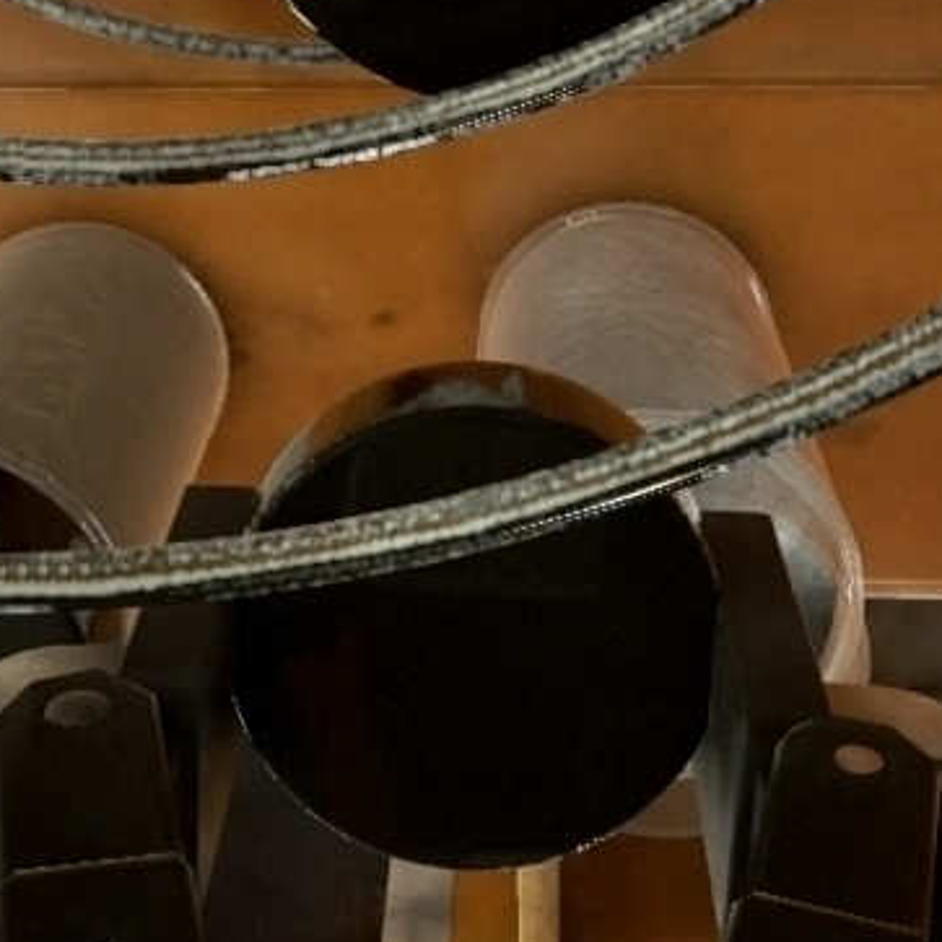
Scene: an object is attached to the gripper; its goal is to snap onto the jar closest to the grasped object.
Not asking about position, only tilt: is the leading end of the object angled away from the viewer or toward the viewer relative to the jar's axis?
away
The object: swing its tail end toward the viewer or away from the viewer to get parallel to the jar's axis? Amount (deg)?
away, 5°
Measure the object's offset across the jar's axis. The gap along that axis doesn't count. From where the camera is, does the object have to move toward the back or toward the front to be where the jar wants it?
back
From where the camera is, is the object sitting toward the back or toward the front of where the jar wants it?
front
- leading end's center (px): [474, 584]
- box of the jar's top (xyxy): [471, 488, 871, 838]
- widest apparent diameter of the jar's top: 399 px
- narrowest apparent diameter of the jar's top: 347 px
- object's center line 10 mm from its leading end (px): [473, 634]
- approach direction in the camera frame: [0.05, -0.27, 0.96]
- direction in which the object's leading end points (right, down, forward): [0.04, -0.19, 0.98]
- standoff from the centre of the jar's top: 9.8 mm
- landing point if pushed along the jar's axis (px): [477, 533]
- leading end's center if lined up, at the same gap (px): [678, 726]
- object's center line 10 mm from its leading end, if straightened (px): [471, 642]
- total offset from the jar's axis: 24.5 mm
